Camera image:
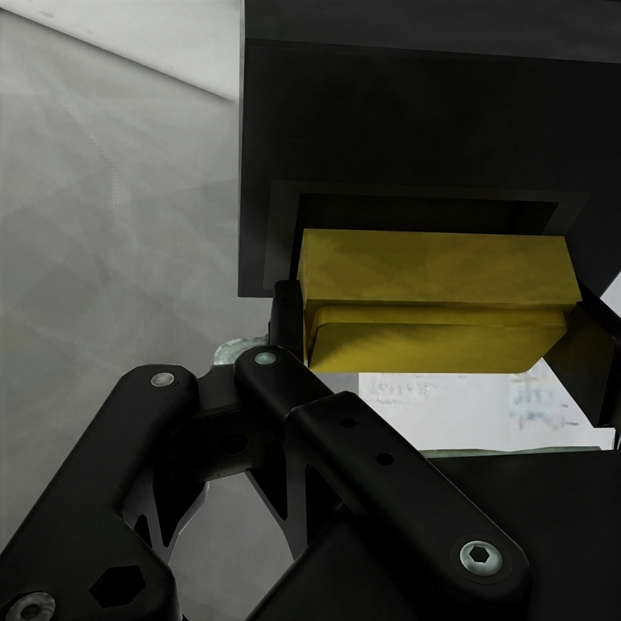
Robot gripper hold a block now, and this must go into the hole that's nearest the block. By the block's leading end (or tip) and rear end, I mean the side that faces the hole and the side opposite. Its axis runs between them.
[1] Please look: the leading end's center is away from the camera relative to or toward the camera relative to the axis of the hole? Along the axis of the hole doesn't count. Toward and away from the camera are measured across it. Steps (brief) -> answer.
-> Leading end at [420, 268], hole at [416, 244]
Gap along the axis ≈ 6.5 mm
Pushed straight in, it lands at [415, 250]
Its miss has a component of 5.7 px away from the camera
Scale that way ≈ 2.46 px/mm
Offset = 5.7 / 2.46 = 2.3 mm
Final answer: away
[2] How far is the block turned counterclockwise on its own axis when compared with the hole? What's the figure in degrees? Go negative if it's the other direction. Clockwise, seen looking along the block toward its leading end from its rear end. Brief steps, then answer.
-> Across its leading end, its midline runs from [298, 266] to [537, 271]
Matched to the hole, that would run from [298, 264] to [536, 273]
So it's rolled about 1° counterclockwise
Final answer: +1
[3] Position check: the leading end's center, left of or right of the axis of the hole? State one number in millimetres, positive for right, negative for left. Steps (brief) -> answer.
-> Leading end at [420, 268], hole at [416, 244]
Gap along the axis ≈ 6.5 mm
Pushed straight in, it lands at [415, 250]
Its miss has a component of 2.0 px left
Scale that way ≈ 3.84 px/mm
Offset = 2.0 / 3.84 = 0.5 mm
Final answer: -0.5
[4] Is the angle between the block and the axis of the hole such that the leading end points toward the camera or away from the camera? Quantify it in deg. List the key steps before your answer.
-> If it were straight, the block would be seen about 51° from end-on
It's seen about 58° from end-on
Its rear end leans 58 - 51 = 7° away from the camera, so its leading end points toward the camera
Final answer: toward, 7°
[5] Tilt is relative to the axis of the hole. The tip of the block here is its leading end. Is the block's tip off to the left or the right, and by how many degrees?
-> The right, 4°
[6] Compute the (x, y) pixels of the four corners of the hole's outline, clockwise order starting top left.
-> [300, 192], [559, 202], [510, 285], [288, 282]
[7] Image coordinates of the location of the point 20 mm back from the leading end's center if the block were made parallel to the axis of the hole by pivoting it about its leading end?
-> [434, 332]
